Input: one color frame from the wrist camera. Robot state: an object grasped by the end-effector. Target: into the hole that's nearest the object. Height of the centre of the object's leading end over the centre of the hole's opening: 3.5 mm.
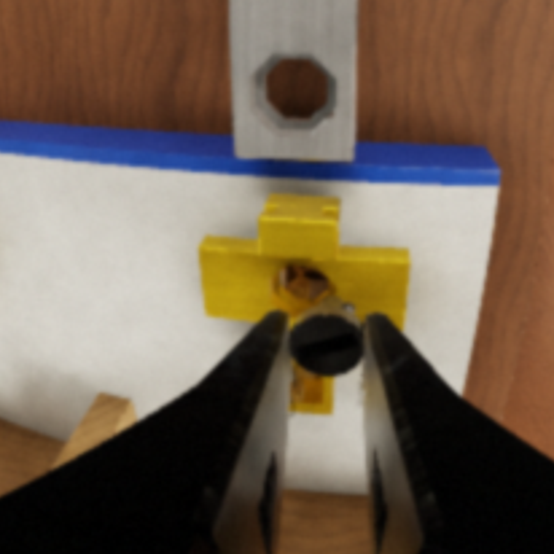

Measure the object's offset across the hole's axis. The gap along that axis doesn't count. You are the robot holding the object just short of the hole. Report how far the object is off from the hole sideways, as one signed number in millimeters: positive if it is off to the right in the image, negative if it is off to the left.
+7.3 mm

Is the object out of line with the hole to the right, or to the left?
right

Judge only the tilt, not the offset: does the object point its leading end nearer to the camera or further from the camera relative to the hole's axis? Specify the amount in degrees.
Further, 9°

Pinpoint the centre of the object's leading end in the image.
(332, 304)

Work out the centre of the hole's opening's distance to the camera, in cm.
11.8 cm

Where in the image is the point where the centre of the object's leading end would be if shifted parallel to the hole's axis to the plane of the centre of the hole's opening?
(333, 296)
